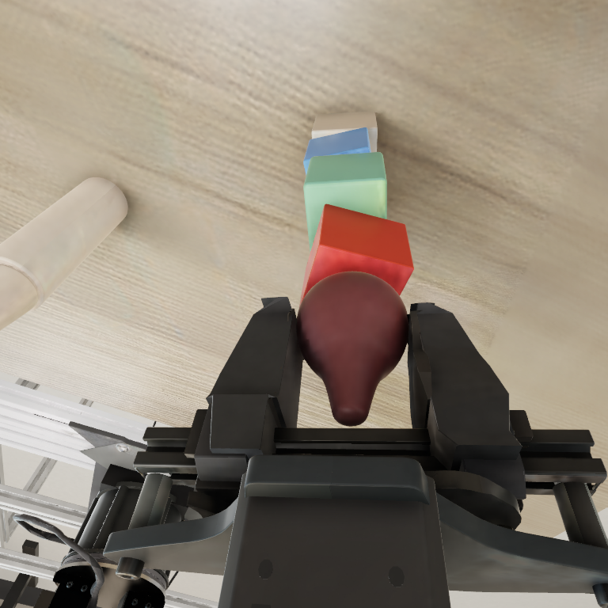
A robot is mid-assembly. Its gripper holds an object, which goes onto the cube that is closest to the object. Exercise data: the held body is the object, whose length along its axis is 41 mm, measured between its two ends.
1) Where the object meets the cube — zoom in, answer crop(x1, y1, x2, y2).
crop(200, 180, 500, 480)
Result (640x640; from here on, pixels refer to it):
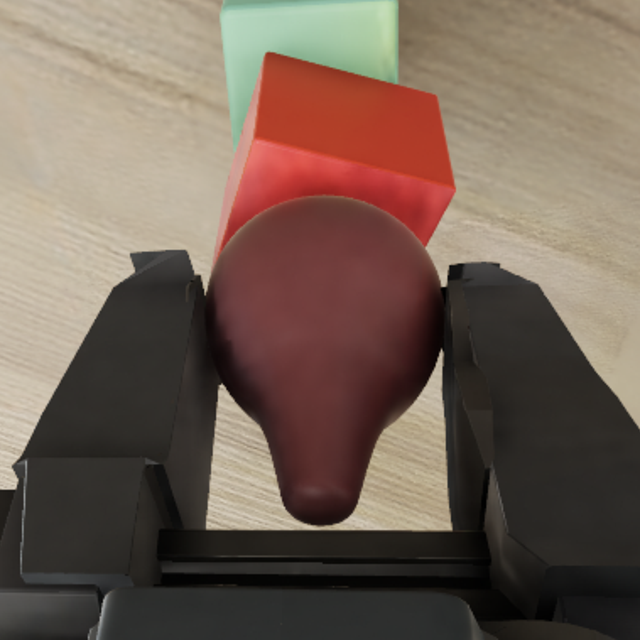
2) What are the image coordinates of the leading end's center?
[323, 272]
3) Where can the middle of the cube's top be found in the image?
[324, 244]
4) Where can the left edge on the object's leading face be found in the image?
[222, 271]
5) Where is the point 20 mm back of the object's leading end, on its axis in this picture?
[321, 375]
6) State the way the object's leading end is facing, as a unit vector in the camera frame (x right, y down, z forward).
[0.10, -0.65, 0.76]
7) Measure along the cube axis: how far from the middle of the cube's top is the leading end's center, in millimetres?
6.8 mm
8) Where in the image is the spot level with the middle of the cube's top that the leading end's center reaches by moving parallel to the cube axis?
[324, 245]
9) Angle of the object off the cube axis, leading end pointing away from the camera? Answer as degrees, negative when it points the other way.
-3
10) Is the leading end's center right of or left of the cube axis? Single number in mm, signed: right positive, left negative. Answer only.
-0.1
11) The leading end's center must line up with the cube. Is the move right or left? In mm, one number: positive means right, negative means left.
0.1
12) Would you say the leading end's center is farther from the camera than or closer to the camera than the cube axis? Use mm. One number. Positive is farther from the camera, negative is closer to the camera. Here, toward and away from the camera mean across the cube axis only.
0.1
